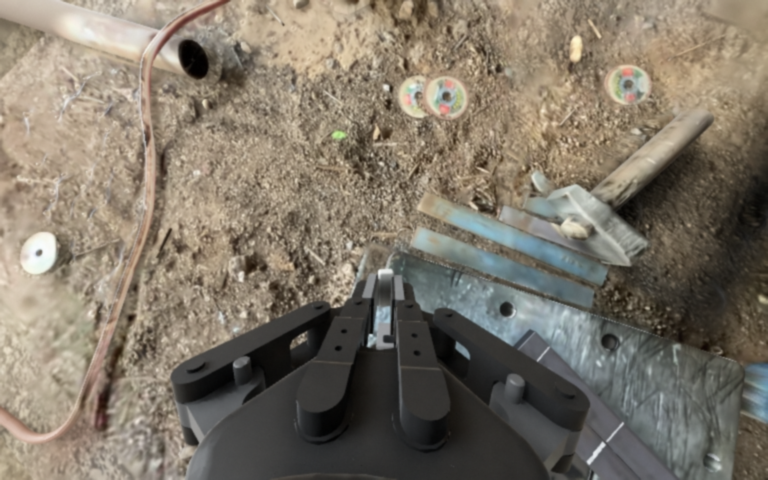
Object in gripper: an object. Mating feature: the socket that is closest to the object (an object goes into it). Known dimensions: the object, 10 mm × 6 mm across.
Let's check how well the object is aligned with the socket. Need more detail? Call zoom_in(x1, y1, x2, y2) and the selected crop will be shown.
zoom_in(330, 250, 450, 370)
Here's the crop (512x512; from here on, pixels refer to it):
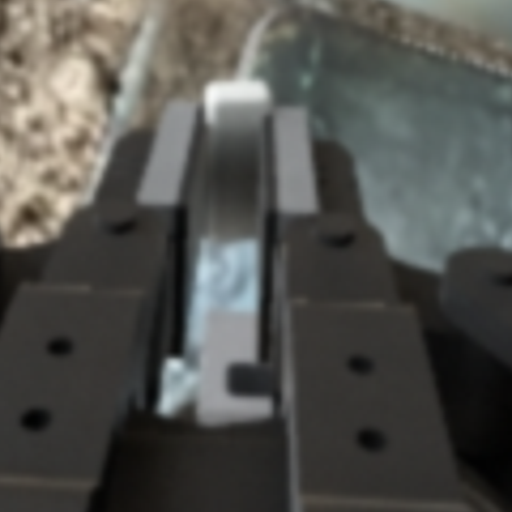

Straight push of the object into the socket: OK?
Not yet. Twist the object 12 degrees clockwise, as seen from its back end. Move the object 6.0 mm right and 5.9 mm to the near side. Then guide it straight in.

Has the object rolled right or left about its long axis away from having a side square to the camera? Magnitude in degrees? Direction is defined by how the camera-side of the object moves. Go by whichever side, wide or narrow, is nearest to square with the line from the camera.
12 degrees right

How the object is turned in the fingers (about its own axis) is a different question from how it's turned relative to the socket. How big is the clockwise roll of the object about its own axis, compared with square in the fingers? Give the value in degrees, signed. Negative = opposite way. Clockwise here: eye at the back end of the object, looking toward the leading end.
-13
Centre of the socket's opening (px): [260, 380]
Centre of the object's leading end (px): [232, 234]
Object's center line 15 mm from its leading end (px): [236, 158]
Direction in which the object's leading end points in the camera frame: [-0.03, 0.92, 0.39]
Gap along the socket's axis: 25.7 mm
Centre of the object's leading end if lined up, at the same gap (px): [268, 260]
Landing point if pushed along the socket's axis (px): [227, 351]
